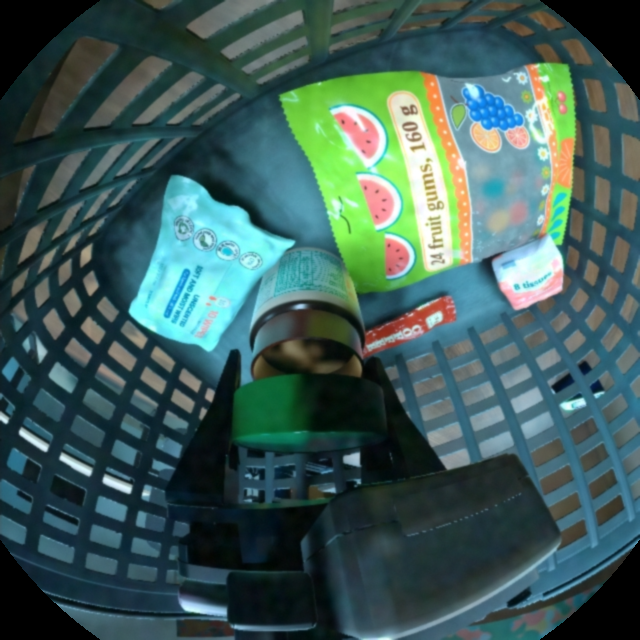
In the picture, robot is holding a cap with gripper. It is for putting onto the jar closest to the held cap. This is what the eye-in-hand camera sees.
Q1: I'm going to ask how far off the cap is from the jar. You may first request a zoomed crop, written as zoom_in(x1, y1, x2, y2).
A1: zoom_in(170, 240, 410, 480)
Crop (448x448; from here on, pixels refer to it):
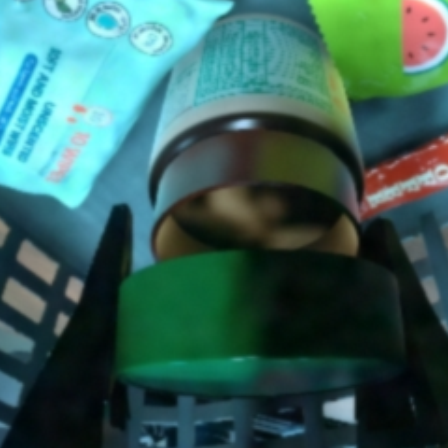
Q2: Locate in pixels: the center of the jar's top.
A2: (257, 254)
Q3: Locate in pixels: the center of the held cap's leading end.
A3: (258, 301)
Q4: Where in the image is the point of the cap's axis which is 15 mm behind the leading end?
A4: (260, 361)
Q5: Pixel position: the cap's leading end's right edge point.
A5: (393, 293)
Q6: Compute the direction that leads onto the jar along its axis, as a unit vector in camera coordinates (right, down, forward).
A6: [-0.04, -0.68, 0.74]
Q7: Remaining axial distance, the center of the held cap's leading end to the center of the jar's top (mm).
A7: 18.8 mm
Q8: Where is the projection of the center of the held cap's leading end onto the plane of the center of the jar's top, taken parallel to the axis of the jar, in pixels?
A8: (257, 240)
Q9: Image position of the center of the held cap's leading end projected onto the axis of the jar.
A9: (258, 313)
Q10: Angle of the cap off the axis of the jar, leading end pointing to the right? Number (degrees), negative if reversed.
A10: -1
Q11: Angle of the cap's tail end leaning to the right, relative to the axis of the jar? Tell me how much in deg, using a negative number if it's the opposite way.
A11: 1
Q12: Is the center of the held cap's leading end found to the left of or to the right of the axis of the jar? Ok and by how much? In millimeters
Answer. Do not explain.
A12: right, 0.2 mm
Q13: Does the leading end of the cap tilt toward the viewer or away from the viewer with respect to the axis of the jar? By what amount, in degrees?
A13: toward, 13°
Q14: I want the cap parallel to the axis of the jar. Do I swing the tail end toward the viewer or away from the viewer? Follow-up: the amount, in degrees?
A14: toward, 13°
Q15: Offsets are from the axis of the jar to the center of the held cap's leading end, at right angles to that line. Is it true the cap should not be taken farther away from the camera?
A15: No
